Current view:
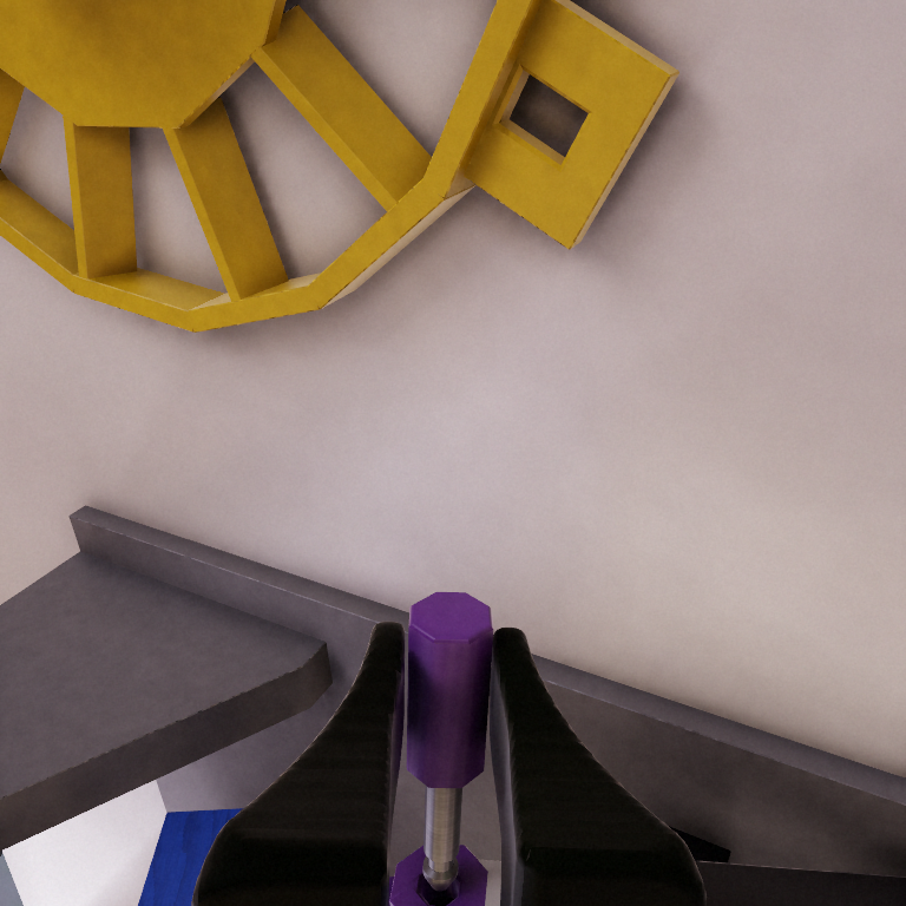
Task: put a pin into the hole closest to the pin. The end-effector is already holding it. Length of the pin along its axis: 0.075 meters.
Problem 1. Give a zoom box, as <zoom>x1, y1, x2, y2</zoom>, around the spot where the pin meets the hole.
<zoom>370, 766, 510, 906</zoom>
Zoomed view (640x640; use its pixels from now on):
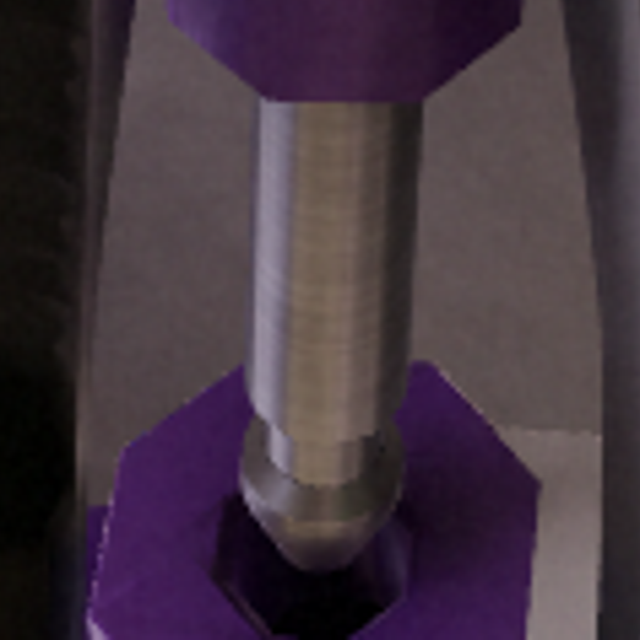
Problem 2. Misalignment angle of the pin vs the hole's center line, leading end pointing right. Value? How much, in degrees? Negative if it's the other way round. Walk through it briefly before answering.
Leading end at [319, 538]
30 mm back along its center line: [338, 100]
If it were straight, that would be at [277, 127]
The difference has a component of 63.3 px right
At about 21.6 px/mm, that's 63.3 / 21.6 = 2.9 mm
Its tail end leans asin(2.9 / 30) = 6° that way, so its leading end points left
=> -6
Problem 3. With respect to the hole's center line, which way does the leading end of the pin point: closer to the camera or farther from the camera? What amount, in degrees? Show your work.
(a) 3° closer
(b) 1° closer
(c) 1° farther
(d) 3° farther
If it were straight, the pin would be seen about 35° from end-on
It's seen about 38° from end-on
Its tail end leans 38 - 35 = 3° farther from the camera, so its leading end points closer to the camera
=> a
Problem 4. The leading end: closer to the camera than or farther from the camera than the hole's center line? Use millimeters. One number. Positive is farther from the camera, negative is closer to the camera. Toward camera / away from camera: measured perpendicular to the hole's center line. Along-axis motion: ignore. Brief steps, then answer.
Leading end at [319, 538], hole at [319, 549]
Gap along the axis ≈ 1.1 mm
Pushed straight in, it lands at [320, 552]
Its miss has a component of 2.9 px closer to the camera
Scale that way ≈ 18.23 px/mm
Offset = 2.9 / 18.23 = 0.2 mm
=> -0.2
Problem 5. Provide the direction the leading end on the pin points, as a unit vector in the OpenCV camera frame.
[-0.04, 0.90, 0.43]
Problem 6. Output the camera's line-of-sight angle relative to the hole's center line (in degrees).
35
